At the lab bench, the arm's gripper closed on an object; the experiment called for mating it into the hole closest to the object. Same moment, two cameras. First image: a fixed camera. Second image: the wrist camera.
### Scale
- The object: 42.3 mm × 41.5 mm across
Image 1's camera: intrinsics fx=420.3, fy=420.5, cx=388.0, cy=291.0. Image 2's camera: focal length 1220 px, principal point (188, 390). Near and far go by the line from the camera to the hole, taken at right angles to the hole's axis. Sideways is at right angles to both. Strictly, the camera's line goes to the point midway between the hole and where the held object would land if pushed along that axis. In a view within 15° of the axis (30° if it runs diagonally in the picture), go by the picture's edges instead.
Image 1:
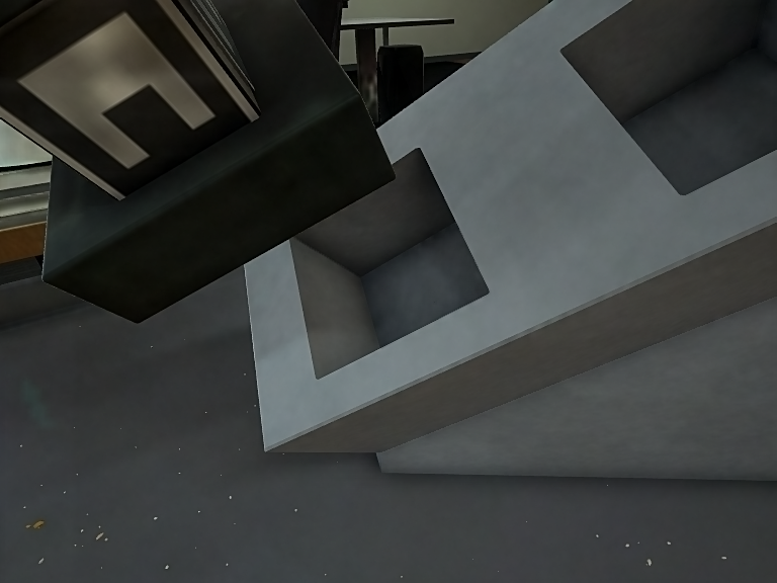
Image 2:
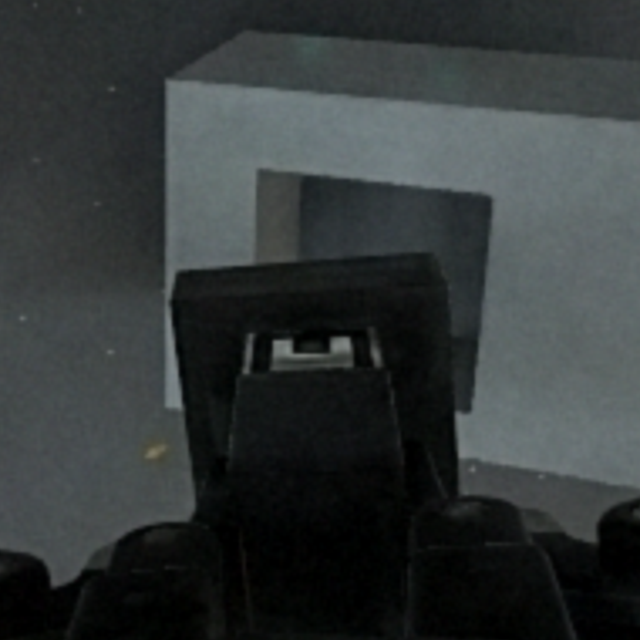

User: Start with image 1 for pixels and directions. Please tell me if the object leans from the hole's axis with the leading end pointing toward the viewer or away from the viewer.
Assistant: Away
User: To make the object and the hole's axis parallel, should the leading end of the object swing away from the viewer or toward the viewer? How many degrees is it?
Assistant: 6 deg toward
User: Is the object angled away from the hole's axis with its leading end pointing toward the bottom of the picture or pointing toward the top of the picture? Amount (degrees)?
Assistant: 12 deg down
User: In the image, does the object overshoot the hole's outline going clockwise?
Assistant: No.
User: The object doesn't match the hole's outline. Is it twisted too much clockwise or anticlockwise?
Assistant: anticlockwise
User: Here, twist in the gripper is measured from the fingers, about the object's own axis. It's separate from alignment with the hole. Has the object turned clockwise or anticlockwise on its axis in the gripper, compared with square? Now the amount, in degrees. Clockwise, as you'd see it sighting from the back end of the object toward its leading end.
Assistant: 1 deg clockwise
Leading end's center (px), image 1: (237, 164)
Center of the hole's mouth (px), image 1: (370, 258)
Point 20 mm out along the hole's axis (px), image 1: (316, 221)
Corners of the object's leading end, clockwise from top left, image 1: (126, 153), (313, 40), (397, 181), (137, 328)
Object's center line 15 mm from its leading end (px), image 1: (168, 87)
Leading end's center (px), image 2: (318, 378)
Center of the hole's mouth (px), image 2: (365, 293)
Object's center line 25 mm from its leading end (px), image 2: (318, 450)
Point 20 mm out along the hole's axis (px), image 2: (343, 333)
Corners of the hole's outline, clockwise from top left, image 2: (256, 168), (499, 195), (470, 414), (248, 378)
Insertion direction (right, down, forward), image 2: [0.33, -0.42, 0.85]
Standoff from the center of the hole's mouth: 40.0 mm
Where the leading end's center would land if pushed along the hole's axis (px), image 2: (367, 291)
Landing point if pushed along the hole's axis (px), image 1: (371, 256)
